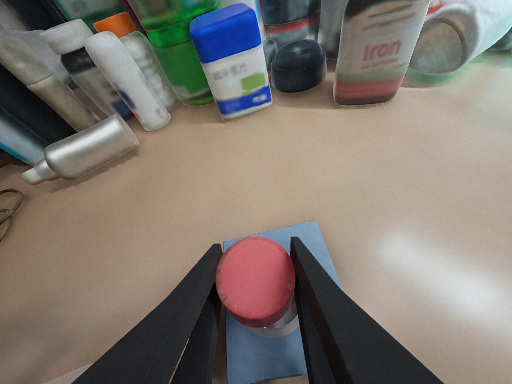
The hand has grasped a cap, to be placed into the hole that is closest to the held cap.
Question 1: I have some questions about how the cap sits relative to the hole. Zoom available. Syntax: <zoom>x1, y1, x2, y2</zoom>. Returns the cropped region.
<zoom>180, 210, 340, 370</zoom>
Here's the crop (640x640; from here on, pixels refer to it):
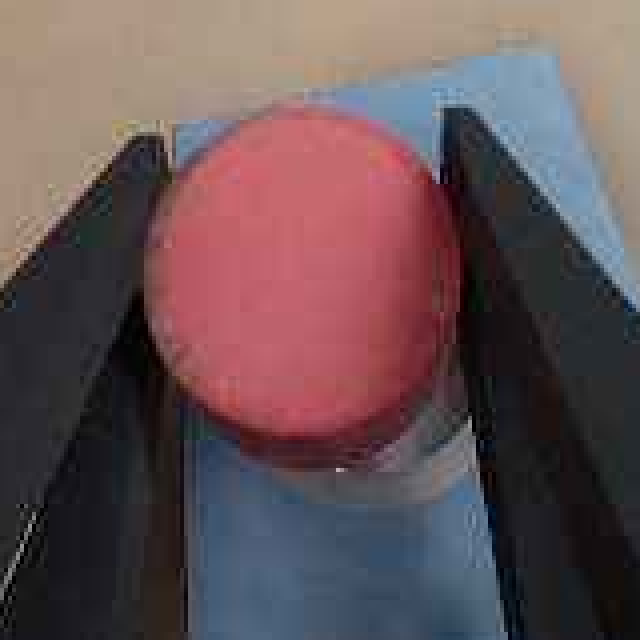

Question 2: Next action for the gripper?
Swing the cap's tail end 8.7° to the left and 4.2° toward the bottom of the picture, pivoting on its leading end. Shift the cap 3 mm to the right and 1 mm toward the top of the picture. Then slide it straight in.

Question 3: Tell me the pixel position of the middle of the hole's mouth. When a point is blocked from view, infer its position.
[361, 315]

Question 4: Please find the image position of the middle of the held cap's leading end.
[310, 298]

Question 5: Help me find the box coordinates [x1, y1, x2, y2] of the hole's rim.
[236, 185, 495, 474]

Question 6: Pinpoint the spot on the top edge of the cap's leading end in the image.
[310, 163]

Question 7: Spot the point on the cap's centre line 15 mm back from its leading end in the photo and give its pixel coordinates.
[300, 254]

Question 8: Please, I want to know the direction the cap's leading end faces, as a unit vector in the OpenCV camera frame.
[0.08, 0.66, 0.75]

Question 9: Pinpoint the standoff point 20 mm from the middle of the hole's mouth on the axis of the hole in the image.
[330, 279]

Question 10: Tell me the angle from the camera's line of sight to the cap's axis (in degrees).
15.9°

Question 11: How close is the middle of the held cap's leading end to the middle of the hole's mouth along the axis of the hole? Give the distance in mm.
Hard to tell from nearly end-on: about 6 to 18 mm. A look from the side would help.

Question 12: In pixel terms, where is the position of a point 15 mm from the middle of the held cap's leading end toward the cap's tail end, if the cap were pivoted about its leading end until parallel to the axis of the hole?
[277, 267]

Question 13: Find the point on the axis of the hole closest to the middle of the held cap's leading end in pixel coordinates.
[338, 288]

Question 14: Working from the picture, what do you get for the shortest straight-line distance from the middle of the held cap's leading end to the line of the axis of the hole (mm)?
3 mm
